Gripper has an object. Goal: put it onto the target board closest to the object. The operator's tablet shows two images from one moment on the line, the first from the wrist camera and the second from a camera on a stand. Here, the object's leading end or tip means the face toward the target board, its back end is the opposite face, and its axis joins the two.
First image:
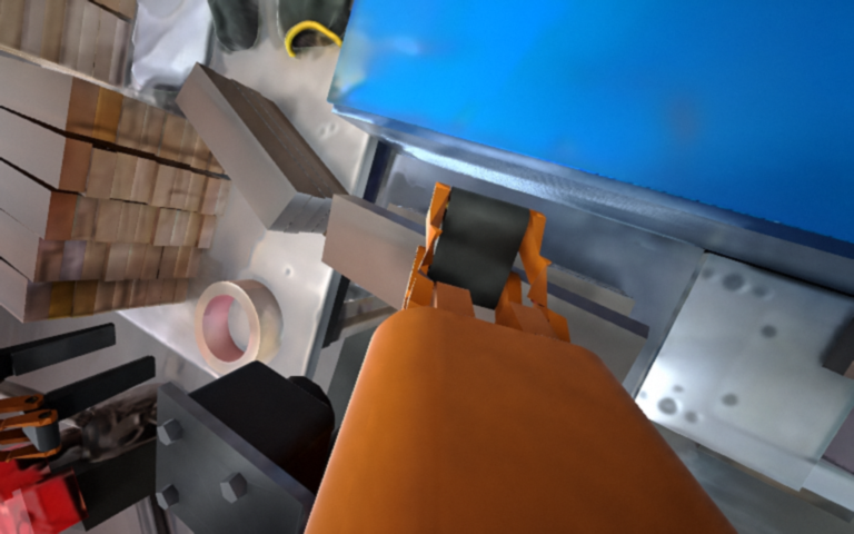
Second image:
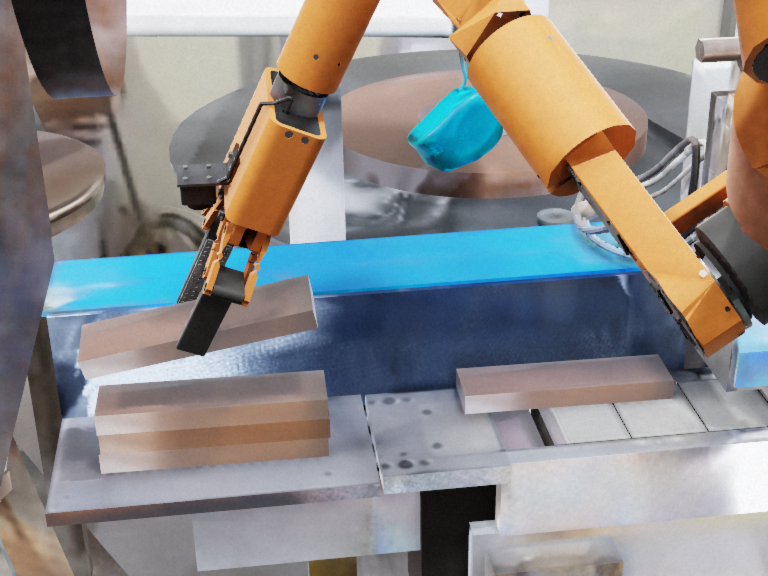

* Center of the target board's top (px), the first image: (483, 276)
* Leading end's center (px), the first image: (453, 283)
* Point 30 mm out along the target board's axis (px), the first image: (472, 279)
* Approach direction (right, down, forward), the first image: [0.38, -0.04, 0.92]
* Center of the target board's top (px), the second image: (212, 392)
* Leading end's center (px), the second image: (201, 335)
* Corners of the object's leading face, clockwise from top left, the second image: (88, 342), (312, 292), (317, 328), (85, 379)
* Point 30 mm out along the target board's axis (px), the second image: (209, 358)
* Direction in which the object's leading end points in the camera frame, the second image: [0.17, 0.79, 0.59]
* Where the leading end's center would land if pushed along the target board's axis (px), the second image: (206, 394)
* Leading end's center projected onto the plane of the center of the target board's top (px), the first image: (476, 277)

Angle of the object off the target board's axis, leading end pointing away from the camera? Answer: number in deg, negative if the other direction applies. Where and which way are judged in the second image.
+9

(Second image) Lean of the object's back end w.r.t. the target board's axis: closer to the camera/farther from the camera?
Closer

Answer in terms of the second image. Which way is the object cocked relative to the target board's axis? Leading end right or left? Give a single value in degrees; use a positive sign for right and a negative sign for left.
+11
